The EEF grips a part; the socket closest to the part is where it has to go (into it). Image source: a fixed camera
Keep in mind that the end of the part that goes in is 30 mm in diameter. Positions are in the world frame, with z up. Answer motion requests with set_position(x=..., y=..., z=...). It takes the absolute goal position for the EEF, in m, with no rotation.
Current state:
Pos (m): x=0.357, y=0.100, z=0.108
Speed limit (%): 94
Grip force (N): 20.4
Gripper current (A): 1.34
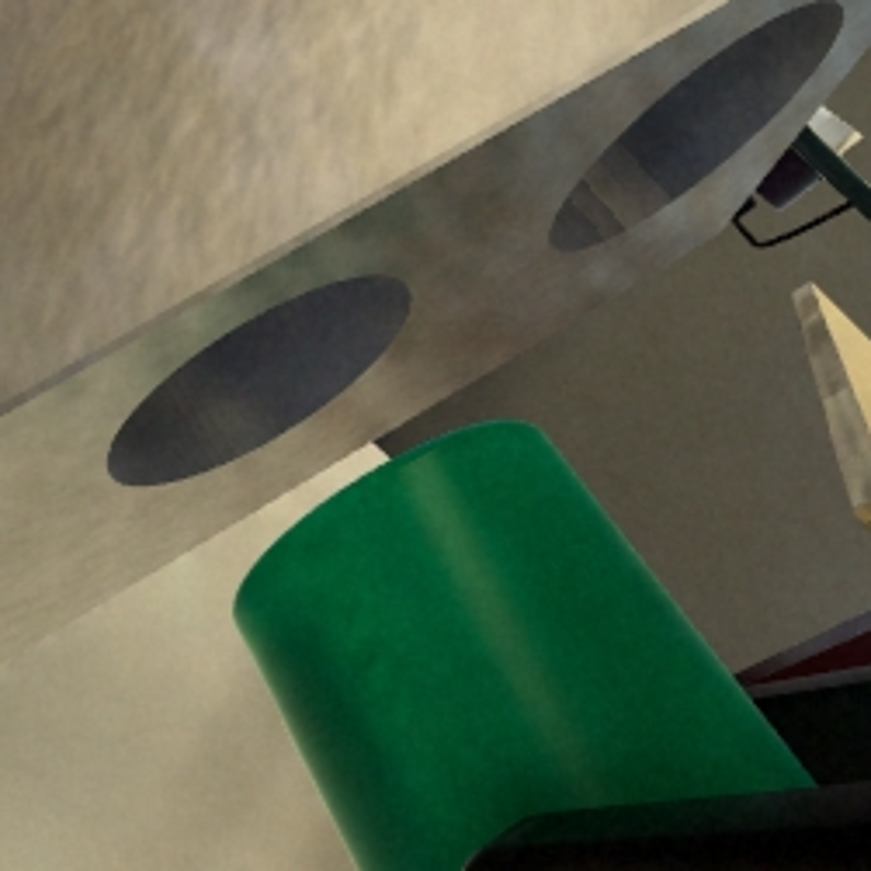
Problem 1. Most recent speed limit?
94%
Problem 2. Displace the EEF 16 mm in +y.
set_position(x=0.357, y=0.116, z=0.108)
